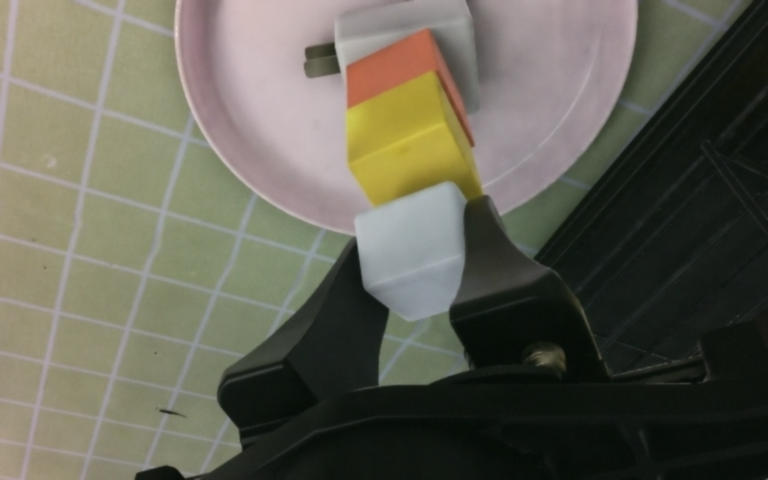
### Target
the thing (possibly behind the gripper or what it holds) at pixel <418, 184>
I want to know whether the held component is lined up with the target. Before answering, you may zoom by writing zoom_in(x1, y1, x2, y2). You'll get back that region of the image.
zoom_in(180, 40, 480, 340)
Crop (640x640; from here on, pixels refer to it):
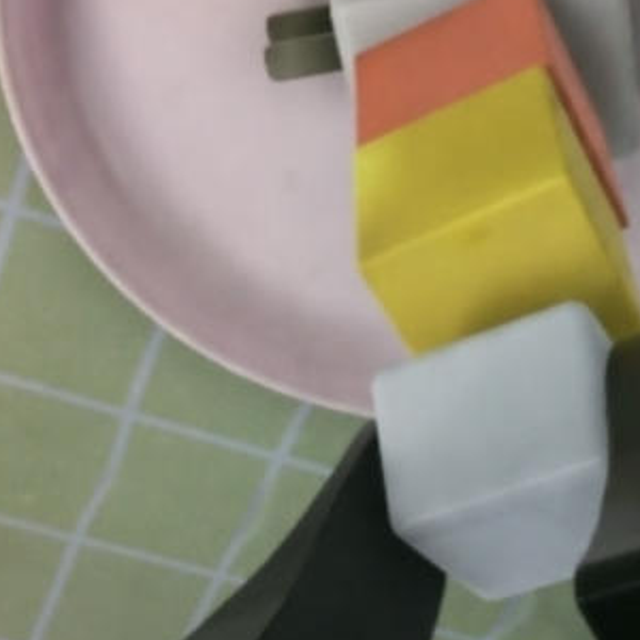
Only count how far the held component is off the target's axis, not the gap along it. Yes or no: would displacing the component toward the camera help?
Yes
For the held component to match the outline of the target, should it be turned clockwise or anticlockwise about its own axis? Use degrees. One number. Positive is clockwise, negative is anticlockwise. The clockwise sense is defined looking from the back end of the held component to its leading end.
+1
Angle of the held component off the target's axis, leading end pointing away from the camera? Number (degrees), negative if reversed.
-22
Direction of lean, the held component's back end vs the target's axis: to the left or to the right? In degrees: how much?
right, 2°
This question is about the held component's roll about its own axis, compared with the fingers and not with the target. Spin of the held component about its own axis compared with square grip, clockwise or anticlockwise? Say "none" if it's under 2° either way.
none
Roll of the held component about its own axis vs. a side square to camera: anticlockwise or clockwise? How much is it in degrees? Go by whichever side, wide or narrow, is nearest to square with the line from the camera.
anticlockwise, 16°
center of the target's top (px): (508, 308)
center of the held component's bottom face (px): (514, 378)
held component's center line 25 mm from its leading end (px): (543, 532)
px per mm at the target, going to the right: 6.7
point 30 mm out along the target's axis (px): (528, 439)
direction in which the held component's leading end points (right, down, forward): [-0.14, -0.87, 0.47]
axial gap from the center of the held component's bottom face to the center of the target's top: 9.2 mm
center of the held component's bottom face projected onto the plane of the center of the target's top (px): (509, 340)
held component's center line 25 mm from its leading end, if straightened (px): (532, 494)
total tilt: 22°
